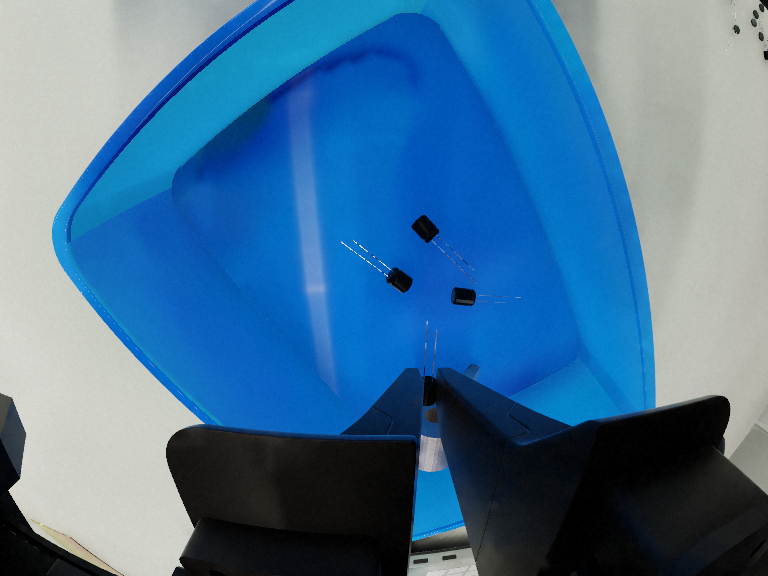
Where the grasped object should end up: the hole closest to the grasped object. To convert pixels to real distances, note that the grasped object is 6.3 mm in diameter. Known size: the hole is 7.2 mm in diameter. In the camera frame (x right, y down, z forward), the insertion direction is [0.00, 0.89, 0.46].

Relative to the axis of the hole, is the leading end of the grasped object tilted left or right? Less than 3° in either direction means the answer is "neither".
neither
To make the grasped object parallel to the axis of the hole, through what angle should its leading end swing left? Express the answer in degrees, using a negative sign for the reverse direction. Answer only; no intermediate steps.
0
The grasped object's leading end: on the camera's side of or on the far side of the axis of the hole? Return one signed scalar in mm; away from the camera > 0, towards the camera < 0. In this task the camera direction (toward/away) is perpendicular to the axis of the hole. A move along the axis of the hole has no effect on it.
-8.7
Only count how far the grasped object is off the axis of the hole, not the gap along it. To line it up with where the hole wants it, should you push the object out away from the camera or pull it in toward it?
Push out
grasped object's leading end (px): [426, 400]
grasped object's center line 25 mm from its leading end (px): [432, 334]
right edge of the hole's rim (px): [445, 416]
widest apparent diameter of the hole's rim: 20 px
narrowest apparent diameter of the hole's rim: 15 px
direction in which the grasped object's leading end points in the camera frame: [0.00, 0.89, 0.46]
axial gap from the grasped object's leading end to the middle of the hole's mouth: 16.0 mm
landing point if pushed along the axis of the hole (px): [422, 432]
